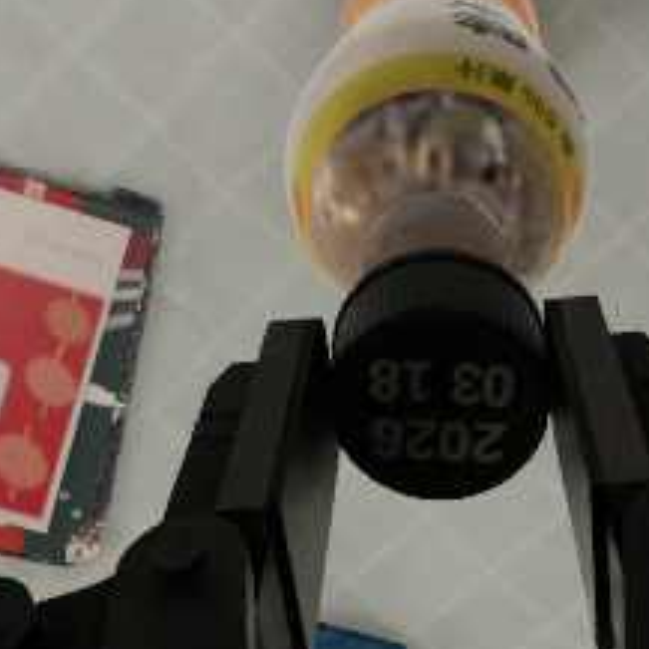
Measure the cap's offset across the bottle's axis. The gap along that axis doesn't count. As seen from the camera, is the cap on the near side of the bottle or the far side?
near
